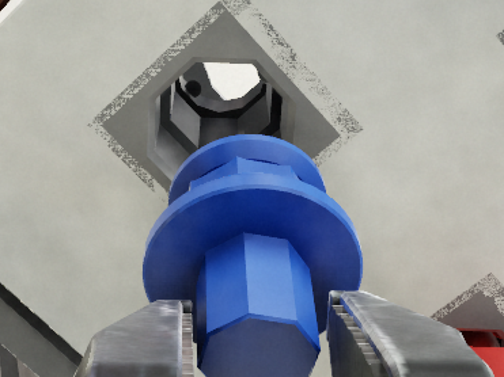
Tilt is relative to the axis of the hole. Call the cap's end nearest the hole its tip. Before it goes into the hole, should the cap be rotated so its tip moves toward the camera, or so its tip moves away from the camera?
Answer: It should be rotated so its tip moves away from the camera.

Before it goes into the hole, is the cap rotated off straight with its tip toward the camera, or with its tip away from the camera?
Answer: It's rotated with its tip toward the camera.

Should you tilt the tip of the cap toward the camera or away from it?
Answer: away

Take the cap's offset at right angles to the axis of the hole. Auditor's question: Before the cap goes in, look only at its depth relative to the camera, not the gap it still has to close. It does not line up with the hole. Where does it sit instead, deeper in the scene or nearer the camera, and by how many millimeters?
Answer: Nearer the camera, 2.0 mm

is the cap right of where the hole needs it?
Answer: yes

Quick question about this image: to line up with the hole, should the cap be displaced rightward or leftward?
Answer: It should be displaced leftward.
